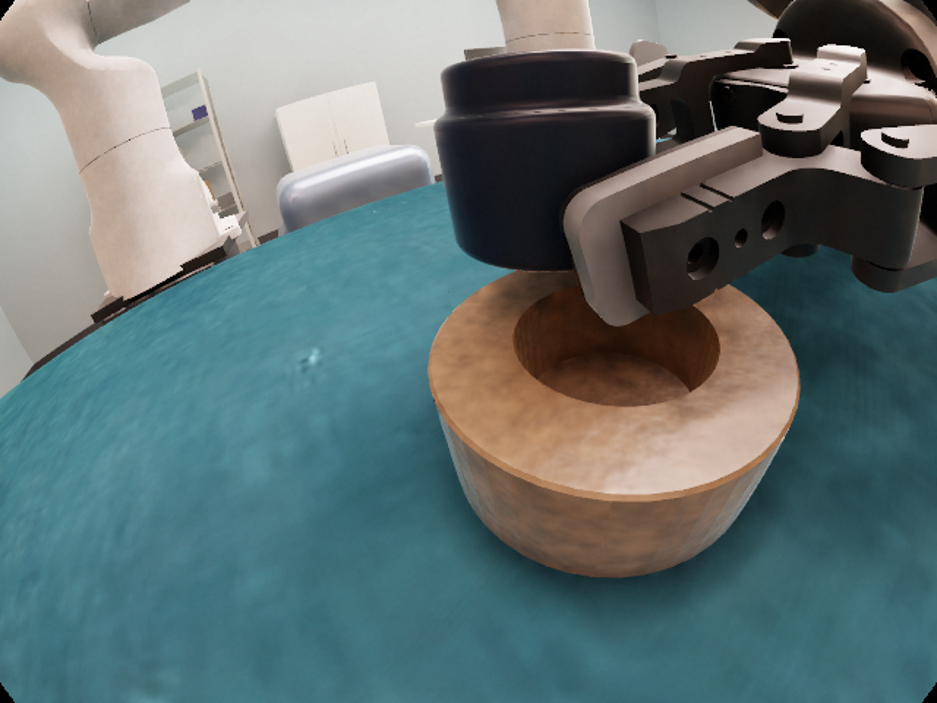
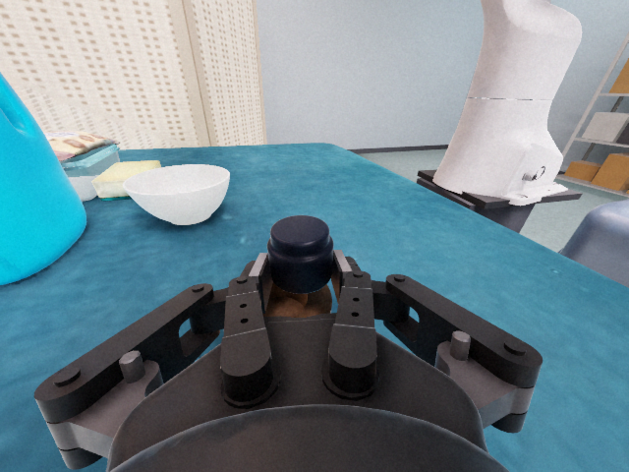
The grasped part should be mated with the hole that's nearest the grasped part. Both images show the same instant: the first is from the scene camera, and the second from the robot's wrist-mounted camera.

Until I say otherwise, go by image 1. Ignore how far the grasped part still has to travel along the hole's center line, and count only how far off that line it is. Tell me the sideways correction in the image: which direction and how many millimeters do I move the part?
Right, 12.4 mm
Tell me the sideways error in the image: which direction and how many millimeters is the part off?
Left, 12.4 mm
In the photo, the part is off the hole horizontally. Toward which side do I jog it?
The right side
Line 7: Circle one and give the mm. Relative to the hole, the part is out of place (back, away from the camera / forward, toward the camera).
Back, away from the camera, 12.4 mm
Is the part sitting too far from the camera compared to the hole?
Yes
